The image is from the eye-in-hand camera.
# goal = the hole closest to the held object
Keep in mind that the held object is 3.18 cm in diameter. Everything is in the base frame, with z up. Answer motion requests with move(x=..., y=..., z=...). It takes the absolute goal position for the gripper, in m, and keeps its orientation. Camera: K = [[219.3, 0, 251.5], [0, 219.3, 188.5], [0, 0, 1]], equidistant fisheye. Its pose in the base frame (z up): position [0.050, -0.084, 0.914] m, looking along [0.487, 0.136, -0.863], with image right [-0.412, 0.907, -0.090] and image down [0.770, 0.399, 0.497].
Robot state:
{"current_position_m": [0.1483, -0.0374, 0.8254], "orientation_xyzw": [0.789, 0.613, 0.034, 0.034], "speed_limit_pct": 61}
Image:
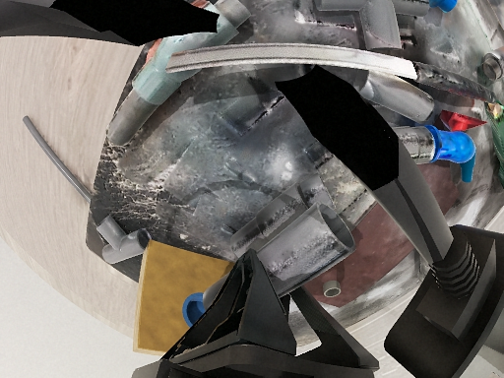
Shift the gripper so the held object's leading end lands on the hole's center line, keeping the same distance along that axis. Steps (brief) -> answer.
Now at [0.1483, -0.0374, 0.8254]
Move by [0.0002, 0.0009, -0.0037]
x: 0.1483 + 0.0002 = 0.1485
y: -0.0374 + 0.0009 = -0.0365
z: 0.8254 - 0.0037 = 0.8217
Answer: move(x=0.1485, y=-0.0365, z=0.8217)
